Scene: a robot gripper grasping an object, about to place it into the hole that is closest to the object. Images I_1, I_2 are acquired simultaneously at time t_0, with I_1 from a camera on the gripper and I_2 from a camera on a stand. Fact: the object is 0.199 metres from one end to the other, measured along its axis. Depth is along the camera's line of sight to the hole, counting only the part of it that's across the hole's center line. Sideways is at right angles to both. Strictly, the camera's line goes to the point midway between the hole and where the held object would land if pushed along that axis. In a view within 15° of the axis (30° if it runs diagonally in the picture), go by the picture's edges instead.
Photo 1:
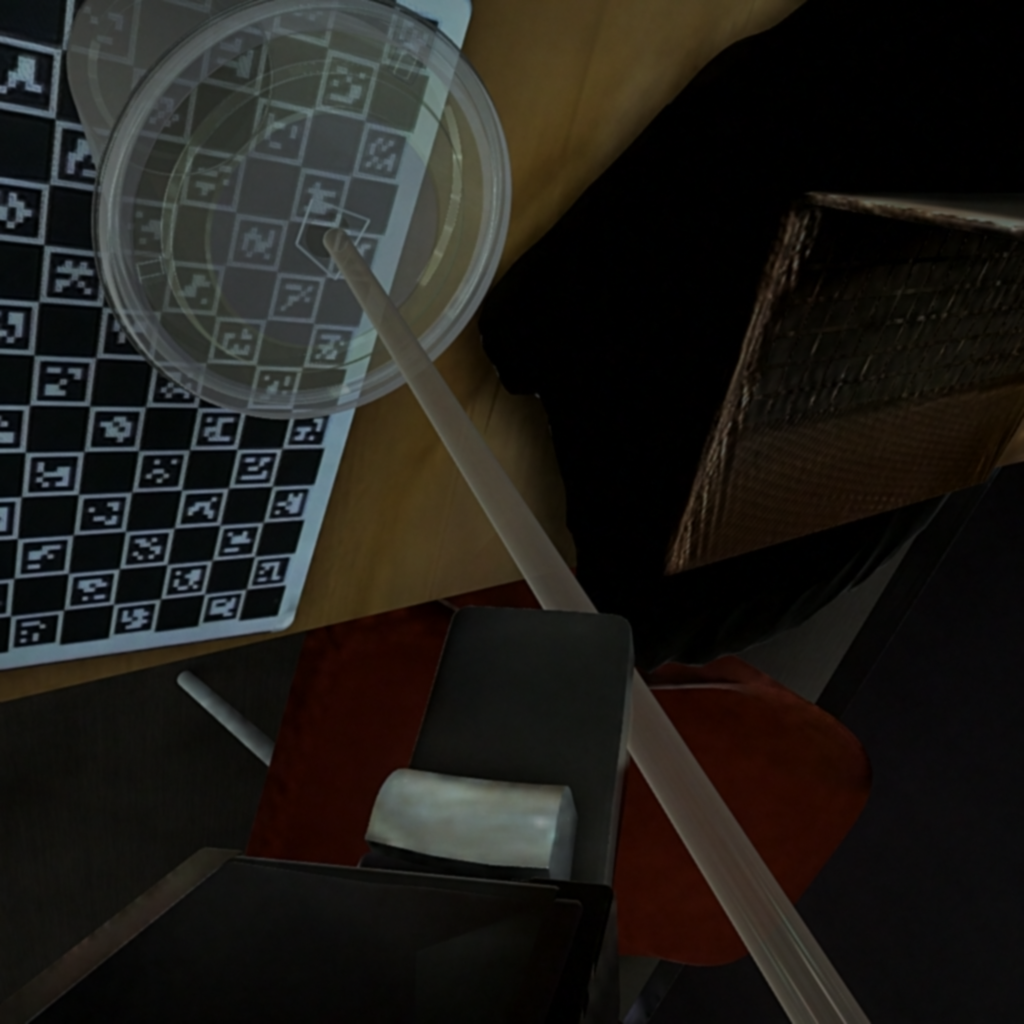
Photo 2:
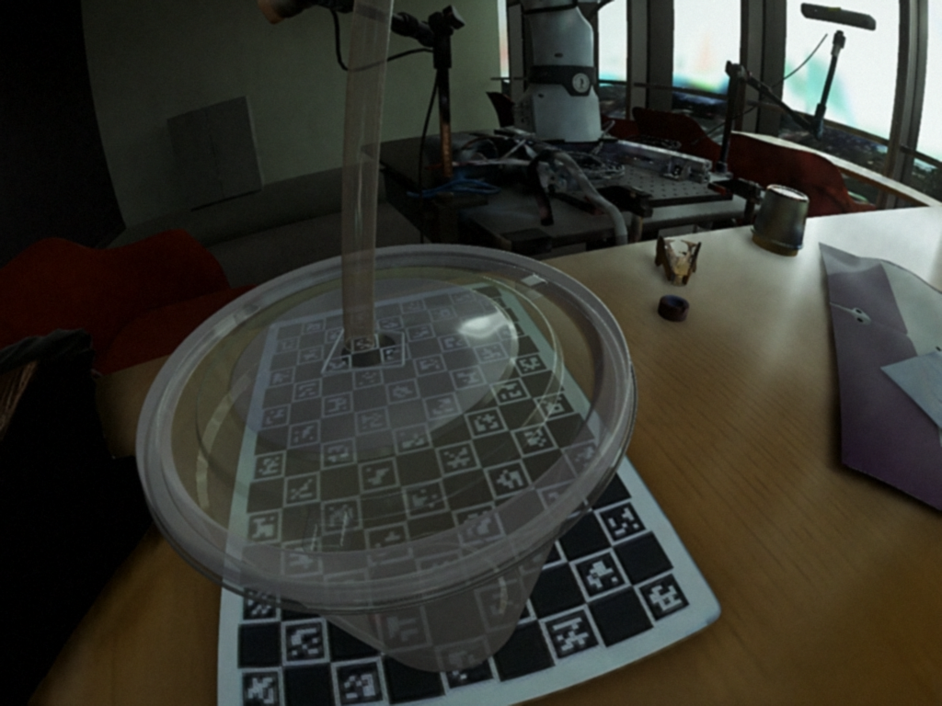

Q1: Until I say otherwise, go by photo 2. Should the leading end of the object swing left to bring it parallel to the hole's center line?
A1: no
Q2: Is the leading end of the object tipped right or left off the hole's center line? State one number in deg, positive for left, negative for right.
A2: 10
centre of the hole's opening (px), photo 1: (334, 239)
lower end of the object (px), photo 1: (336, 239)
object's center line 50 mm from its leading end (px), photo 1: (396, 335)
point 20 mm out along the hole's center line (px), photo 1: (370, 276)
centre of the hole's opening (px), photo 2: (359, 347)
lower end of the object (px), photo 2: (359, 344)
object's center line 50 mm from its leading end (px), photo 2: (366, 69)
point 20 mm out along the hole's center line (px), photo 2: (339, 252)
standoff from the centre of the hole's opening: 0.7 mm
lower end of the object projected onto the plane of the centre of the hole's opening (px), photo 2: (359, 347)
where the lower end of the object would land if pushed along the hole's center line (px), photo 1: (334, 238)
